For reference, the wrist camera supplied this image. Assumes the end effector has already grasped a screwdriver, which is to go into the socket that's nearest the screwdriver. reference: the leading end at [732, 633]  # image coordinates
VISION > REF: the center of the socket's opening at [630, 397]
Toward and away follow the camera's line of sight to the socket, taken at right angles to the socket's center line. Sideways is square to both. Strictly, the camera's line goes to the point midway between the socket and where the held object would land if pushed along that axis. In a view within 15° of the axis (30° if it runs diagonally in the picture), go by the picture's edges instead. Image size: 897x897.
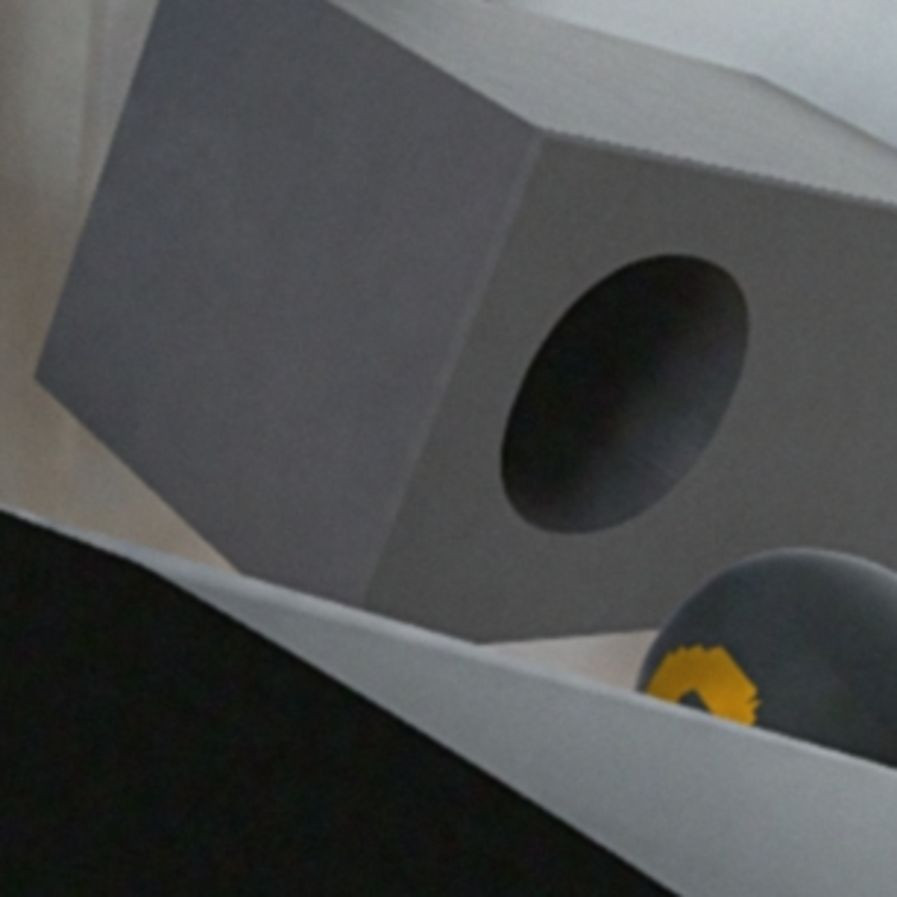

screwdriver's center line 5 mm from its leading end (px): [789, 701]
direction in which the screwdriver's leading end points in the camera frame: [-0.52, -0.54, 0.67]
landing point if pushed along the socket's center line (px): [461, 424]
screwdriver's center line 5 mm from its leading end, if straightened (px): [807, 691]

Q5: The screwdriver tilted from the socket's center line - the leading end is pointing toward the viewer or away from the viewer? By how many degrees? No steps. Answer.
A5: 7 degrees away

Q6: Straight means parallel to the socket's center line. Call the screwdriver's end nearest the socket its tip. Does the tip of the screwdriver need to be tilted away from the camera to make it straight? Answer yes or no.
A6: no

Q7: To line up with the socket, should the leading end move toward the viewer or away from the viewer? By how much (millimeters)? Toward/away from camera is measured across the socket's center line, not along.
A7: 11 mm away

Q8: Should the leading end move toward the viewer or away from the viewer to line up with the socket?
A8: away

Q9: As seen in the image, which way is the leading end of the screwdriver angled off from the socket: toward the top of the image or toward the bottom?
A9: top

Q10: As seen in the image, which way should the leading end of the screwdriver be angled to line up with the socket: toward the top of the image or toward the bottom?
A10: bottom
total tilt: 12 degrees
